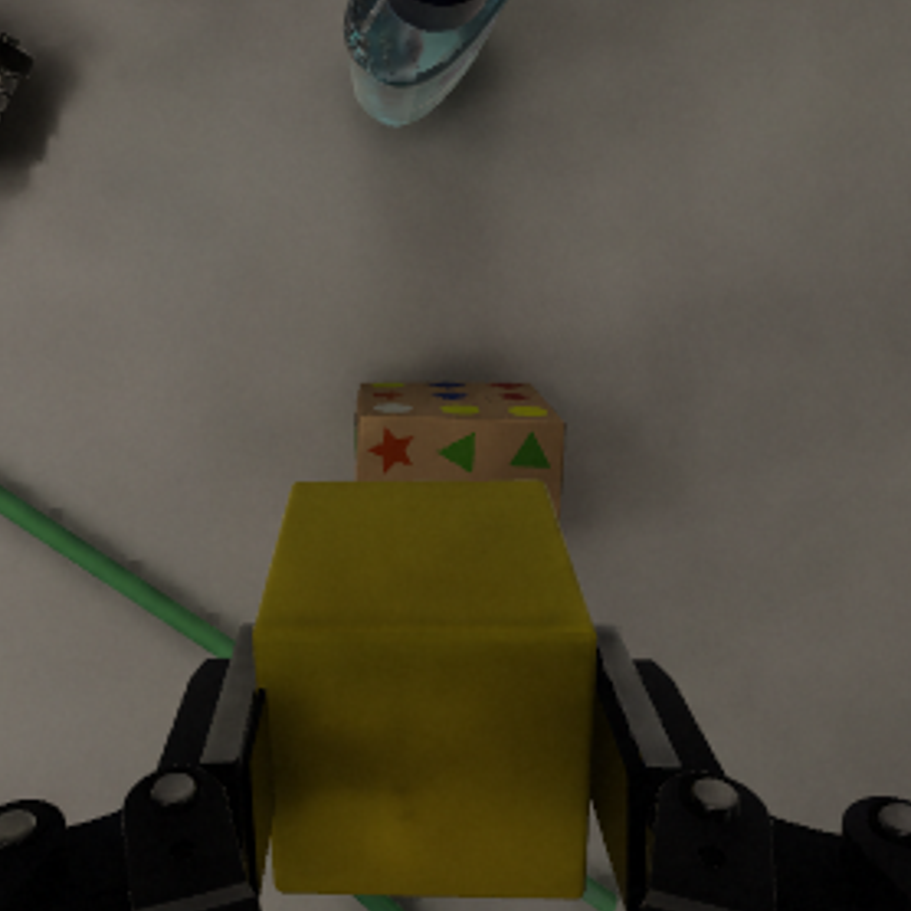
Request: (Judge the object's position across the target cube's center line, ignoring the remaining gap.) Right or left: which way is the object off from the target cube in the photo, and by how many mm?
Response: Left, 11 mm
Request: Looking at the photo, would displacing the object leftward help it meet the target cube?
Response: No
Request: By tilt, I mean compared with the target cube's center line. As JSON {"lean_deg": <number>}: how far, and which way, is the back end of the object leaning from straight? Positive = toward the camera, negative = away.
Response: {"lean_deg": -10}
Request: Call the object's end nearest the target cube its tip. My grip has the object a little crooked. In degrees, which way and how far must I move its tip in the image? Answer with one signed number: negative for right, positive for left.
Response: 3°
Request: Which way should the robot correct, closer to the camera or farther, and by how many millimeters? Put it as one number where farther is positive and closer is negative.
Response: +6 mm
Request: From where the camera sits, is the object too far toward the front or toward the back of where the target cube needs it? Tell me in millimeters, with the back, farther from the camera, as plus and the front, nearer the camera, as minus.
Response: -6 mm
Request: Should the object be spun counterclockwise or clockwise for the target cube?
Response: Clockwise
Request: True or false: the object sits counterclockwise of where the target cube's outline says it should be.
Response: True.
